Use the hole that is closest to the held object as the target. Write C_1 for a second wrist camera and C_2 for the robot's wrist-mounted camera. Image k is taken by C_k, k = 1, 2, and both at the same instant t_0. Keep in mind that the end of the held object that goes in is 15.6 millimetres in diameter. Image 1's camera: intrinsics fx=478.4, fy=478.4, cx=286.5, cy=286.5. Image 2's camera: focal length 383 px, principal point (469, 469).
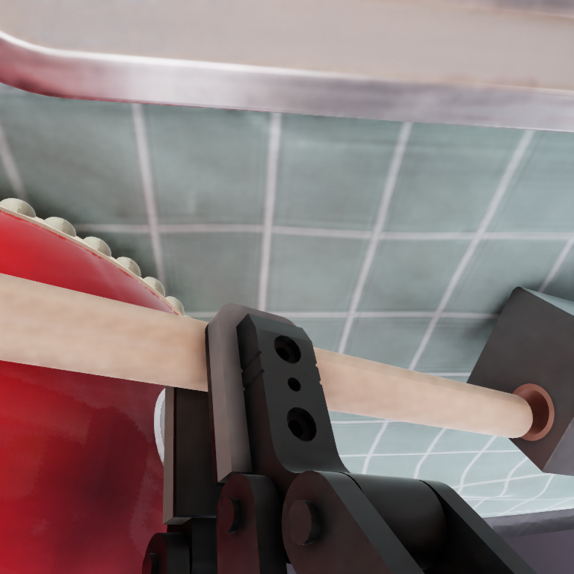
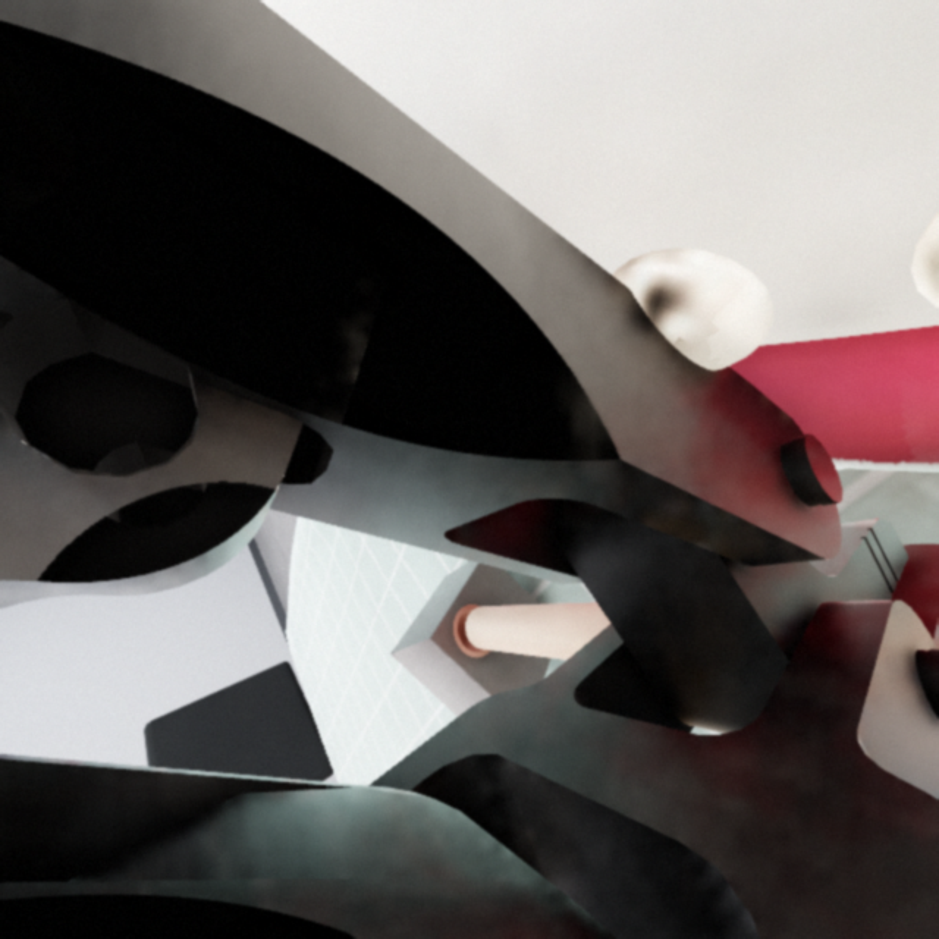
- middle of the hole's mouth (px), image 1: (529, 411)
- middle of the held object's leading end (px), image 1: (515, 416)
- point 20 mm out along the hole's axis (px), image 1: (488, 404)
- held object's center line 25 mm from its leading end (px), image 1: (474, 408)
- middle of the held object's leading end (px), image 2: (478, 627)
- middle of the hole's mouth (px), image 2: (474, 630)
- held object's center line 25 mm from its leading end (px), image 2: (516, 628)
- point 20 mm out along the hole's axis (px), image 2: (502, 620)
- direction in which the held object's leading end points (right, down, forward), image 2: [-0.51, 0.31, 0.80]
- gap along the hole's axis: 7.3 mm
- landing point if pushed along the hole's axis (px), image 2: (469, 630)
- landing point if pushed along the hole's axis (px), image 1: (530, 419)
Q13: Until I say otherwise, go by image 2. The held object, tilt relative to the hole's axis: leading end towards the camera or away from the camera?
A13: away
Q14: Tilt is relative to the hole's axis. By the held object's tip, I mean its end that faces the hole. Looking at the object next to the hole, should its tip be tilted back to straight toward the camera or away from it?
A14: Its tip should be tilted back toward the camera.
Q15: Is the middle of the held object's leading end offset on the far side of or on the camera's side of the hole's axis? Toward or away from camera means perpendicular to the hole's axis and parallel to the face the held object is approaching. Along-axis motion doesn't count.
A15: camera's side
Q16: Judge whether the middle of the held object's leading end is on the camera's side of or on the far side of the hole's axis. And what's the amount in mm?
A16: 2.7 mm to the camera's side
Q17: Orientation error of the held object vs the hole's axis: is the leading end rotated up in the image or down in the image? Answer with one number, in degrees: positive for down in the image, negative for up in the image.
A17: -11
